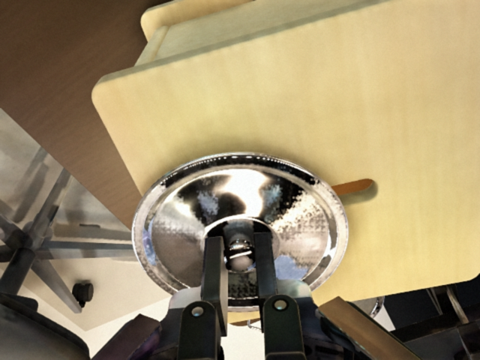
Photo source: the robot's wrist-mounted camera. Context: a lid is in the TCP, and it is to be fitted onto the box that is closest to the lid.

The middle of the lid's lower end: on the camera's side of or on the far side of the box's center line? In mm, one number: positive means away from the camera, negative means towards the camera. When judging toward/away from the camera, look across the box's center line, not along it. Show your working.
Leading end at [240, 241], box at [314, 198]
Gap along the axis ≈ 7.5 mm
Pushed straight on, it lands at [240, 230]
Its miss has a component of 23.1 px away from the camera
Scale that way ≈ 1.69 px/mm
Offset = 23.1 / 1.69 = 13.7 mm
=> 13.7

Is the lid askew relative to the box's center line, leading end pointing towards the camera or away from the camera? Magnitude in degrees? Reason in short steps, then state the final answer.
If it were straight, the lid would be seen about 43° from end-on
It's seen about 44° from end-on
Its tail end leans 44 - 43 = 1° away from the camera, so its leading end points towards the camera
=> Towards, 1°

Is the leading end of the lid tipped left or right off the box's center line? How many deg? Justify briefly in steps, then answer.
Leading end at [240, 241]
10 mm back along its center line: [240, 257]
If it were straight, that would be at [240, 256]
The difference has a component of 0.1 px right
At about 2.28 px/mm, that's 0.1 / 2.28 = 0.0 mm
Its tail end leans asin(0.0 / 10) = 0° that way
=> 0°

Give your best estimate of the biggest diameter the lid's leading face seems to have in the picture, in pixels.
216 px

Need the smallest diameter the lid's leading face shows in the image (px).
157 px

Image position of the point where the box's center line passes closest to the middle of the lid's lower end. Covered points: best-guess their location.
[317, 209]

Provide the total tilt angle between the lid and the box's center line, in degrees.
1°
